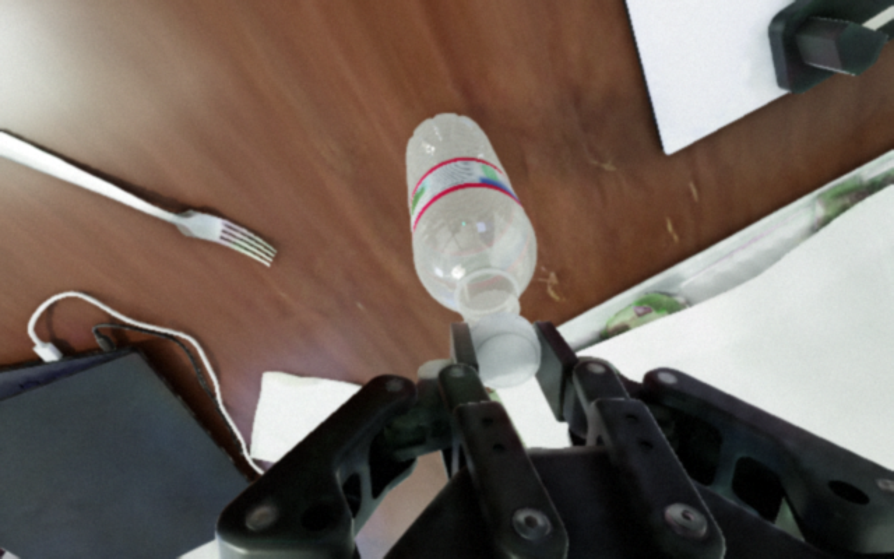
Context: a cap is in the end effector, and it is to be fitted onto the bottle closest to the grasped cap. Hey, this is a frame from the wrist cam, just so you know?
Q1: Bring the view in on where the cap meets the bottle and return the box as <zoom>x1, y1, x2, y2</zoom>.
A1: <zoom>430, 240, 580, 390</zoom>
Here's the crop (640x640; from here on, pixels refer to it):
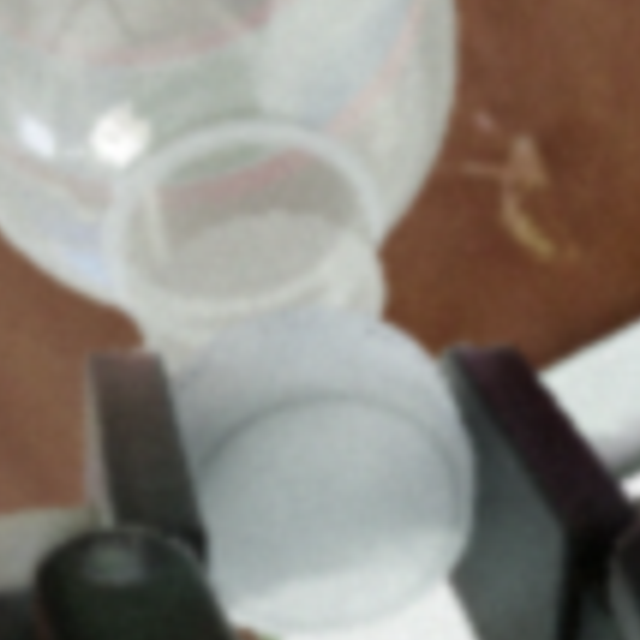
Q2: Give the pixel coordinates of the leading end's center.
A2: (301, 443)
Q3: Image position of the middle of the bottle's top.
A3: (262, 309)
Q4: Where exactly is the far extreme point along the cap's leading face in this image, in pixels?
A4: (336, 567)
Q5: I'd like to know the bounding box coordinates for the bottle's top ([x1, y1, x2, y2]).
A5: [139, 211, 384, 400]
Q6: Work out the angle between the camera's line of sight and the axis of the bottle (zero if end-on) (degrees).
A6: 43°
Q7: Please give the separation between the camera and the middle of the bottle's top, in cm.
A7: 18.2 cm
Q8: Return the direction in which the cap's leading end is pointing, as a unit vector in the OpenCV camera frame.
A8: [-0.05, -0.39, 0.92]
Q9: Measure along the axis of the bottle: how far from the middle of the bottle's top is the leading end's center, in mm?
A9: 17 mm
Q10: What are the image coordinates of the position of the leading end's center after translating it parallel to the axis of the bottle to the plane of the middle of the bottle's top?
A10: (267, 323)
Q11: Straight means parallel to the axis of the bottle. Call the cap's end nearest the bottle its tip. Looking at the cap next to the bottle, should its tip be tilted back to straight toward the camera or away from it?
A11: Its tip should be tilted back toward the camera.
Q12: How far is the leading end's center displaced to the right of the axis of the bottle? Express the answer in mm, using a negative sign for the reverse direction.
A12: 0
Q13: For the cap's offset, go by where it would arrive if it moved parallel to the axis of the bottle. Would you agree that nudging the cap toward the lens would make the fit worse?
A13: No
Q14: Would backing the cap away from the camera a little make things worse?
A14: Yes
